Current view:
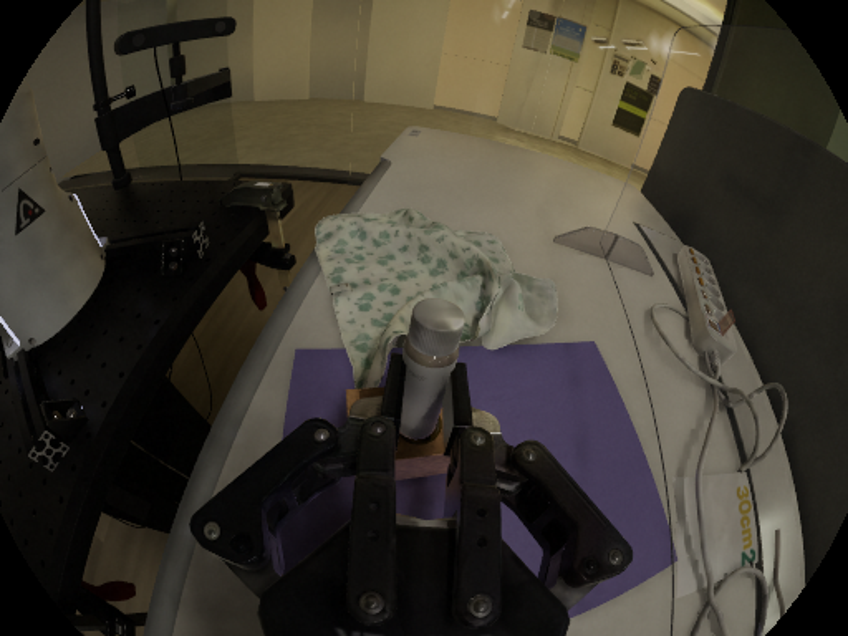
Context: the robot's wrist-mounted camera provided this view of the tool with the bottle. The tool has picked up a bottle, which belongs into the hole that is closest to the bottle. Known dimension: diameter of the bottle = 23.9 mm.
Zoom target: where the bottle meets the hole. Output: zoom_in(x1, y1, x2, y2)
zoom_in(320, 260, 540, 480)
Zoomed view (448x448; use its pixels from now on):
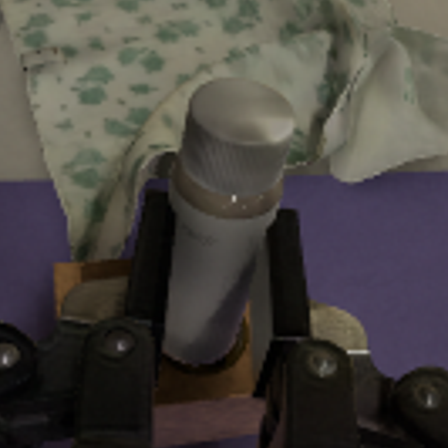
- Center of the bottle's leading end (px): [193, 330]
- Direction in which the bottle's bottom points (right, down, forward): [-0.14, 0.77, 0.62]
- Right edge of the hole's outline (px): [242, 341]
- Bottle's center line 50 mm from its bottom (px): [221, 207]
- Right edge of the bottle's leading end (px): [234, 340]
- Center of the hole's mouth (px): [200, 330]
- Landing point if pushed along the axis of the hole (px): [187, 354]
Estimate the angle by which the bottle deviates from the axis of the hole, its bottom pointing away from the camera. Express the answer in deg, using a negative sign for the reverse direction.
-9
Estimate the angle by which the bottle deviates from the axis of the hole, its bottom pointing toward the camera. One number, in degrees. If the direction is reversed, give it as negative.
+9
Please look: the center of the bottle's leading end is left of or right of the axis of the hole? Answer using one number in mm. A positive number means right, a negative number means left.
-2.1
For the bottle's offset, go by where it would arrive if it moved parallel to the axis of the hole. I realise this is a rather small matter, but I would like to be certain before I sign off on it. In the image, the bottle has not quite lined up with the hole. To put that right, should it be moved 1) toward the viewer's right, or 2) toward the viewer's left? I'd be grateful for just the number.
1
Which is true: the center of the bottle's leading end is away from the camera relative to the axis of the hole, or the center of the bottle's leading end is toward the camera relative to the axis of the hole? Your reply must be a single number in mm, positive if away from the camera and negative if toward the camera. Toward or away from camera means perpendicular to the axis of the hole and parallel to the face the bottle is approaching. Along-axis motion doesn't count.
-8.8
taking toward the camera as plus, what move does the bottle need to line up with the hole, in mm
-8.8 mm
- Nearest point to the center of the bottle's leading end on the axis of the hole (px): [207, 304]
